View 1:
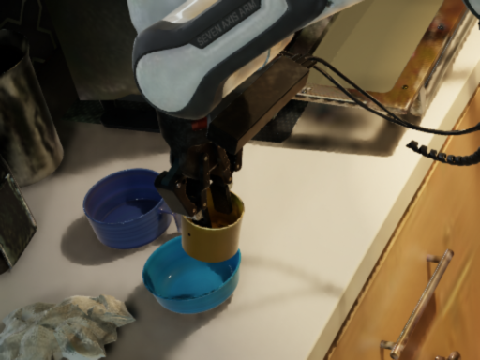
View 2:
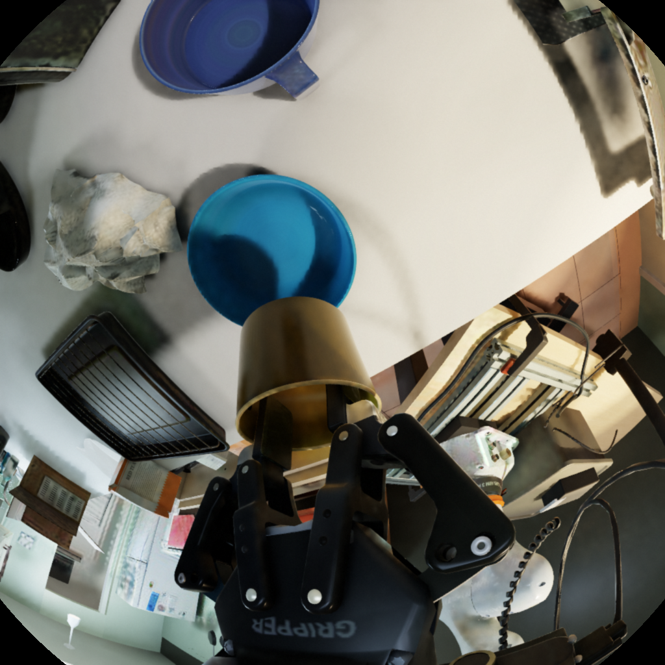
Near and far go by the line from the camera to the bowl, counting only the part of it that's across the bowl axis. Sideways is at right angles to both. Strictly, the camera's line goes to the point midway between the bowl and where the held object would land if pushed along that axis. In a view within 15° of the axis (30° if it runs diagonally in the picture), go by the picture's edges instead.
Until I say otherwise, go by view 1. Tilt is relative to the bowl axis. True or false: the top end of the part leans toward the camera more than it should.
True
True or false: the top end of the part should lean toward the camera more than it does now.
False
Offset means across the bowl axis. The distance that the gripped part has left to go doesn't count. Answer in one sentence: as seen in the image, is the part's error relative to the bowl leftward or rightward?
Its error is rightward.
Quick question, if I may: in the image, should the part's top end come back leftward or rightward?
It should come back 14° leftward.
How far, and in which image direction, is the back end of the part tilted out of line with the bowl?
14° to the right
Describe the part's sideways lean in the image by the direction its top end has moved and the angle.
Right, 14°
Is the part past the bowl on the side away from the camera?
No
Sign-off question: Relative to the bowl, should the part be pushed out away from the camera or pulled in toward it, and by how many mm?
Out away from the camera, 24.3 mm
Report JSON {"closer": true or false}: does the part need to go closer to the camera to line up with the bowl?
{"closer": false}
